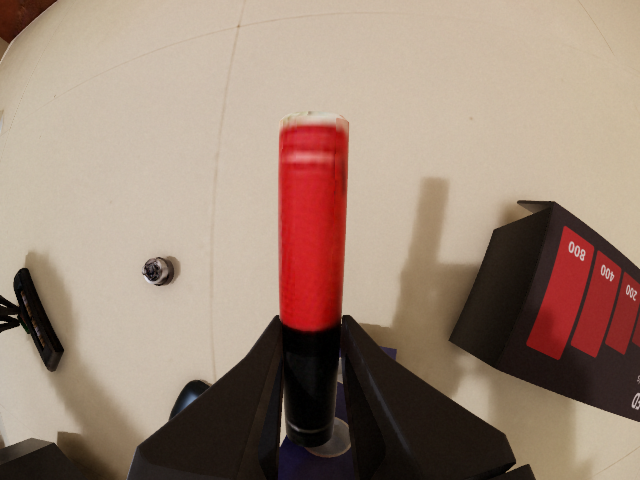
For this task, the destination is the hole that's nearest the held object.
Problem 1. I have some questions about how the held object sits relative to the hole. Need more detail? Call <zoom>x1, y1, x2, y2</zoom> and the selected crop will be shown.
<zoom>200, 260, 420, 480</zoom>
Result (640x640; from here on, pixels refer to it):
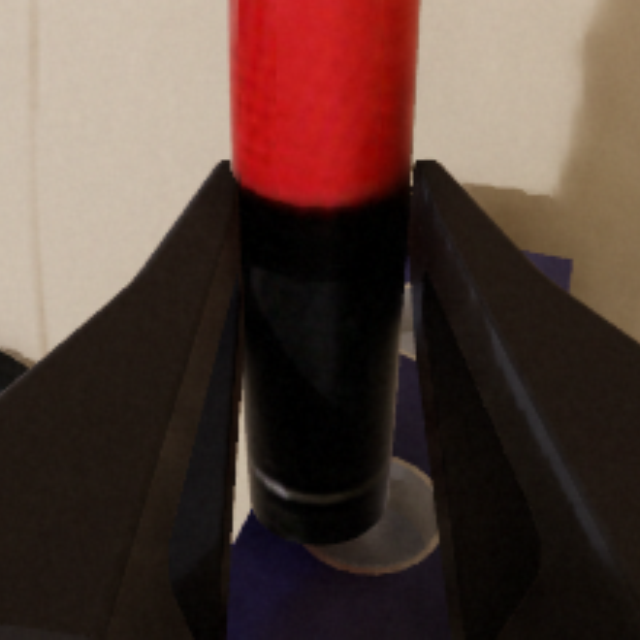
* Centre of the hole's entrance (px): [368, 510]
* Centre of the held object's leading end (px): [318, 499]
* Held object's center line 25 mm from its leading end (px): [318, 395]
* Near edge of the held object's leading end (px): [308, 550]
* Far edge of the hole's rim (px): [374, 457]
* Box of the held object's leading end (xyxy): [250, 453, 385, 550]
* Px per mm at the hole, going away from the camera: 4.6
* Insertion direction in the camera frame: [-0.08, 0.95, 0.30]
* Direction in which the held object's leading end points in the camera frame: [-0.02, 0.98, 0.22]
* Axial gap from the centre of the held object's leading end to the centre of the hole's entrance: 2.8 mm
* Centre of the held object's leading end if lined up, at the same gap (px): [369, 501]
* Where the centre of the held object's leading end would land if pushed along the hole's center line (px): [317, 508]
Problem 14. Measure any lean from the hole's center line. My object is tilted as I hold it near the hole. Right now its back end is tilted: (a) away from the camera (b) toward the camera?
a
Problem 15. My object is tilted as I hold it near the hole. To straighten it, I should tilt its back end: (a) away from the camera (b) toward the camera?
b
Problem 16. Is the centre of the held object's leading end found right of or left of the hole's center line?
Left
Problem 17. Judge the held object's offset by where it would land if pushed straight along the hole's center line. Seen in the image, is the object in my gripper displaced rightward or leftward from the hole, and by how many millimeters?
Leftward, 8.3 mm
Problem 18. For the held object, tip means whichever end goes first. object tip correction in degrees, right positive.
-4
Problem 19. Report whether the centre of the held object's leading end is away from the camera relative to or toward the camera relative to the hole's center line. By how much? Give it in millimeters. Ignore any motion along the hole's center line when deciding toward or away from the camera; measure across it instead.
Toward, 1.1 mm
